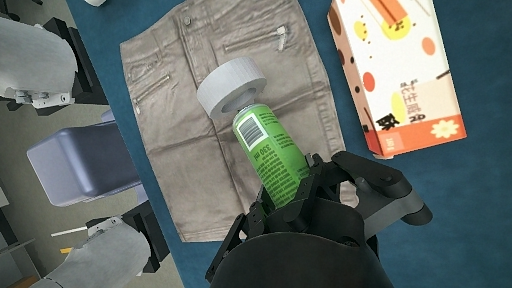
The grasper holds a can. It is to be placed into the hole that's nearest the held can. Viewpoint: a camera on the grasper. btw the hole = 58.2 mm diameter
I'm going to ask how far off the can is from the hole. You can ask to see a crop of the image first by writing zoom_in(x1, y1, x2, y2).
zoom_in(190, 50, 350, 210)
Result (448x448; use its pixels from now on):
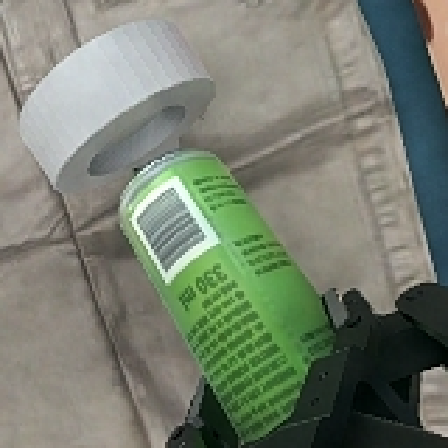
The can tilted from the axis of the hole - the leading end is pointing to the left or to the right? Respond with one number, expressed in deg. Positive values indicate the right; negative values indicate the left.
0
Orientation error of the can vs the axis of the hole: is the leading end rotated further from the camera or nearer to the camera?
further
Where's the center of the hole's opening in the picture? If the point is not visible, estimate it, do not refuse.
(137, 142)
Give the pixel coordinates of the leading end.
(164, 184)
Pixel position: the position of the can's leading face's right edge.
(205, 157)
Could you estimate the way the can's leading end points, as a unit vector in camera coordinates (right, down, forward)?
[-0.48, -0.79, 0.38]
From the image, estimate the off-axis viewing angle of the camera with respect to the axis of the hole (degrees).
75°
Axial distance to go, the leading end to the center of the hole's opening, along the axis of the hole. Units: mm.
26.3 mm
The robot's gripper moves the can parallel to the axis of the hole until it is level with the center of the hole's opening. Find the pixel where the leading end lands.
(135, 139)
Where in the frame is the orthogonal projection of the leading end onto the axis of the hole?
(166, 186)
